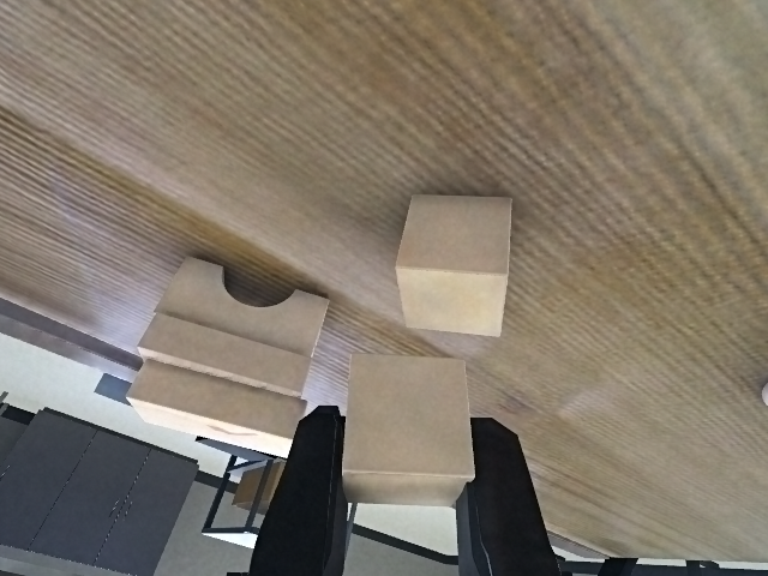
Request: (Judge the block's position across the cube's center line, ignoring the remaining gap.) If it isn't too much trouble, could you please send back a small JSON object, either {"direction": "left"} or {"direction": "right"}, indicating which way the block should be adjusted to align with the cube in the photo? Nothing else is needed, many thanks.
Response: {"direction": "right"}

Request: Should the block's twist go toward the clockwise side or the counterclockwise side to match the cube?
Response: counterclockwise

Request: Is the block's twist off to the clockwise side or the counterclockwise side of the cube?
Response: clockwise

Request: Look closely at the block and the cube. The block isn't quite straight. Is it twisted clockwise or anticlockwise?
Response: clockwise

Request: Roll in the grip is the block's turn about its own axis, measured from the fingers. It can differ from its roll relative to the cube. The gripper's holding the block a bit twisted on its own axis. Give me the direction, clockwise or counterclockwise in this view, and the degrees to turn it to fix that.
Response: Counterclockwise, 5°

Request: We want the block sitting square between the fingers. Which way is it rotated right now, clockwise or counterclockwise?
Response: Right now it's rotated clockwise, by 5°.

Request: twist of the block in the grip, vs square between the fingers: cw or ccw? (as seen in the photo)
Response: cw

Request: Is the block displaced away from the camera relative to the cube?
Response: Yes

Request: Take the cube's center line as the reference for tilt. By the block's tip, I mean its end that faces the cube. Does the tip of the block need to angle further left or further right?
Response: Further right

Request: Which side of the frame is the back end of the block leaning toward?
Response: Right
